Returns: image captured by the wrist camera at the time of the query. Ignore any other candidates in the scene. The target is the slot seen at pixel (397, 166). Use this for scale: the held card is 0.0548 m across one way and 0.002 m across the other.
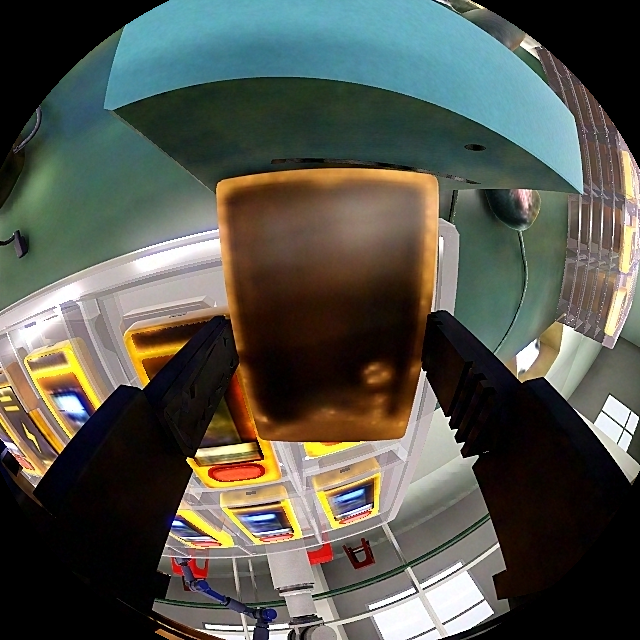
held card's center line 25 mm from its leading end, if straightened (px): [331, 270]
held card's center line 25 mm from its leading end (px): [329, 270]
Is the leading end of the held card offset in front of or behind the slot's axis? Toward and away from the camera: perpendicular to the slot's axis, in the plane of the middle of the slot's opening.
in front
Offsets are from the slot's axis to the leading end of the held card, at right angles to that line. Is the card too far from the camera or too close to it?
Too close to the camera, by 5.9 mm.
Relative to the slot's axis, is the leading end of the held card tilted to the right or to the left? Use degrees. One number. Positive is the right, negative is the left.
1
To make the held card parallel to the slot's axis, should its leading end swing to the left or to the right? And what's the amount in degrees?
1° left
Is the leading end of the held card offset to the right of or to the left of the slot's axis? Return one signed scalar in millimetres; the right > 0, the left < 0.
-17.4
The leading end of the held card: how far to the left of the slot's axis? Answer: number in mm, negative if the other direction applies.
17.4
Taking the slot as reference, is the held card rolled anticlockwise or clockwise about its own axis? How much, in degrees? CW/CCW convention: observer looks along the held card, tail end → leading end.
17° anticlockwise
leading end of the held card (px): [326, 169]
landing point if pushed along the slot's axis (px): [326, 163]
